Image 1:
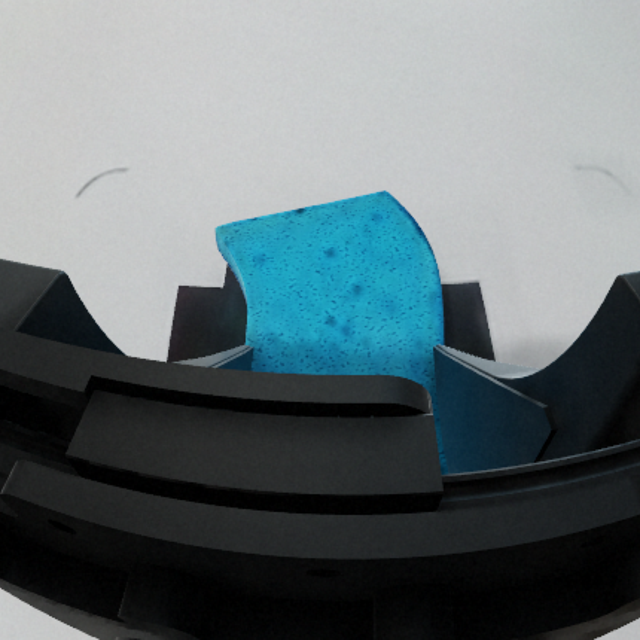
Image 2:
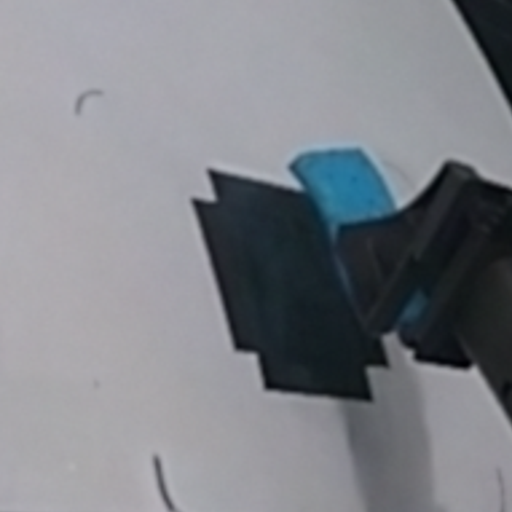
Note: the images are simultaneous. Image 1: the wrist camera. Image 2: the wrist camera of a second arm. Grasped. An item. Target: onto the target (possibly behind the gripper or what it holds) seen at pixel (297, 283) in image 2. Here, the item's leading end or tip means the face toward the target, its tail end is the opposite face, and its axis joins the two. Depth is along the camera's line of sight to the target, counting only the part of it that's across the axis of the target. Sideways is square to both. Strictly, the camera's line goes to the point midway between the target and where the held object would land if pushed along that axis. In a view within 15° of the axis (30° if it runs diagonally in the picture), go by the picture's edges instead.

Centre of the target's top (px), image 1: (334,388)
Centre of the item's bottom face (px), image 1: (340,364)
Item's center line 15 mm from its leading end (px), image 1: (344,348)
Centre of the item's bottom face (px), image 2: (359,245)
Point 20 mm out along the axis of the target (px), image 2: (316,267)
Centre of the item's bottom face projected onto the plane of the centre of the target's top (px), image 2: (298,294)
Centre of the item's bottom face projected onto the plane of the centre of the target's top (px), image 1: (330,406)
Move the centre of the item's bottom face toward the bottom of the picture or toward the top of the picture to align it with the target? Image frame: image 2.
Up
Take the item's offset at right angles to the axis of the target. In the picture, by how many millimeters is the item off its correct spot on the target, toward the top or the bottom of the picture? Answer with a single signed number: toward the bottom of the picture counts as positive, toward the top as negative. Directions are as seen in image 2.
+6.1 mm
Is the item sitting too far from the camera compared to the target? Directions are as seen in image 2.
No
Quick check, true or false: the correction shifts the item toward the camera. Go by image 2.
False
